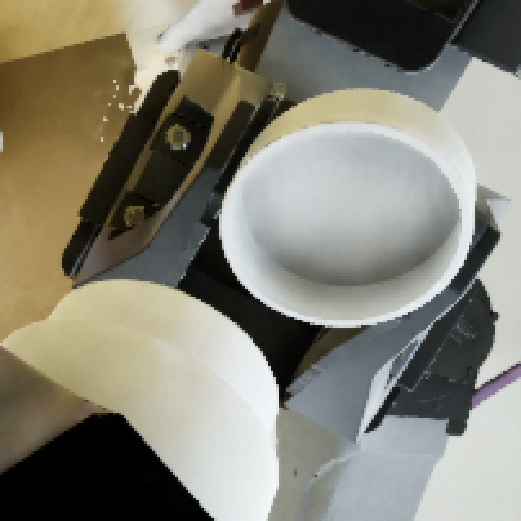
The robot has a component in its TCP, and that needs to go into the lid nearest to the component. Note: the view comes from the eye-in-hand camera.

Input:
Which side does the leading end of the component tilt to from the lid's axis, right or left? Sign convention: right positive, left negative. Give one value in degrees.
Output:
2
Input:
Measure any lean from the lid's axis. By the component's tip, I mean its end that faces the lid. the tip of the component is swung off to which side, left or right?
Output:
right
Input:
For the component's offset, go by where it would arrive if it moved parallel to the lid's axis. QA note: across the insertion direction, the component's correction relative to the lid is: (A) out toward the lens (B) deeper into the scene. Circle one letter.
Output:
A
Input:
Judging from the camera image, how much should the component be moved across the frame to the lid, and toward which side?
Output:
14.7 mm toward the right
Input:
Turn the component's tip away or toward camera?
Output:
away
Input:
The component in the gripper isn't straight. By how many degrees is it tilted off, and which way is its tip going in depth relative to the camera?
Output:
4°, tip toward the camera
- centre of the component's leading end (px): (155, 376)
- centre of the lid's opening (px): (335, 235)
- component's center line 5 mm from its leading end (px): (138, 406)
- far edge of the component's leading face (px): (138, 440)
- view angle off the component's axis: 52°
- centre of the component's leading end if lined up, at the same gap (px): (284, 405)
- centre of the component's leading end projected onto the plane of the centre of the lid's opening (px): (231, 222)
